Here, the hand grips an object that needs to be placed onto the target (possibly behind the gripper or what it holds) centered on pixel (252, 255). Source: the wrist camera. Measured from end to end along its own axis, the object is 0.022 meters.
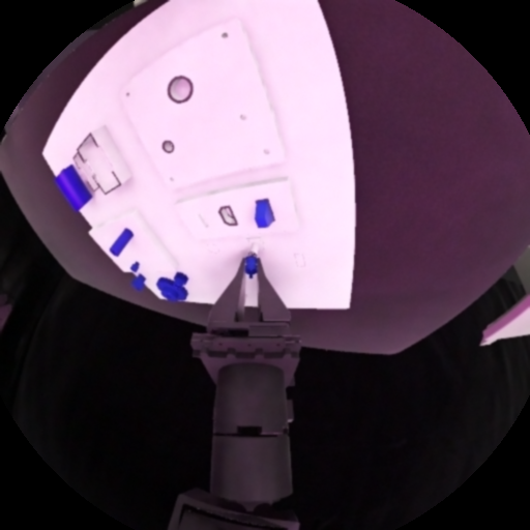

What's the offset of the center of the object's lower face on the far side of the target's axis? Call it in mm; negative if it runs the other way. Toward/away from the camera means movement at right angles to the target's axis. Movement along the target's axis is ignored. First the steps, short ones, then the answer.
Leading end at [251, 259], target at [252, 255]
Gap along the axis ≈ 2.5 mm
Pushed straight on, it lands at [252, 257]
Its miss has a component of 2.6 px away from the camera
Scale that way ≈ 0.62 px/mm
Offset = 2.6 / 0.62 = 4.2 mm
Answer: 4.2
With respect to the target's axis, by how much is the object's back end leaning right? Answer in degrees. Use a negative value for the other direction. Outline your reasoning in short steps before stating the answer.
Leading end at [251, 259]
20 mm back along its center line: [250, 276]
If it were straight, that would be at [246, 275]
The difference has a component of 4.8 px right
At about 1.04 px/mm, that's 4.8 / 1.04 = 4.6 mm
Its back end leans asin(4.6 / 20) = 13° that way, so its leading end points left
Answer: 13
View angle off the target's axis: 51°
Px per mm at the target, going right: 1.0
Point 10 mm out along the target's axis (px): [250, 262]
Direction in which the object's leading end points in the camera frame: [-0.01, -0.84, 0.54]
